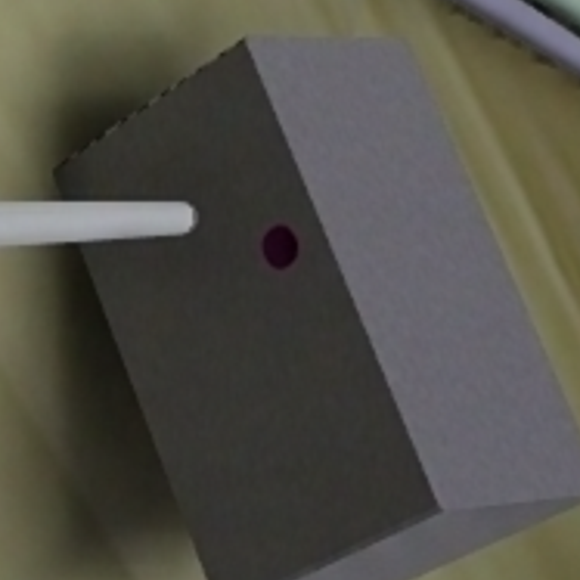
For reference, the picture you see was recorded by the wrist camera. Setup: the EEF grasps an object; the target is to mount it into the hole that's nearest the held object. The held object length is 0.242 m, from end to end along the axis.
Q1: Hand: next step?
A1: Swing the object's tail end 11° to the far side, pivoting on its leading end. Shift the object 4 mm toward the bottom of the picture. Then push it straight in.
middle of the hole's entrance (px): (280, 247)
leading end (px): (183, 218)
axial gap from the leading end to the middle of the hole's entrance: 17 mm
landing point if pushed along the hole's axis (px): (278, 215)
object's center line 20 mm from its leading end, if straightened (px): (66, 221)
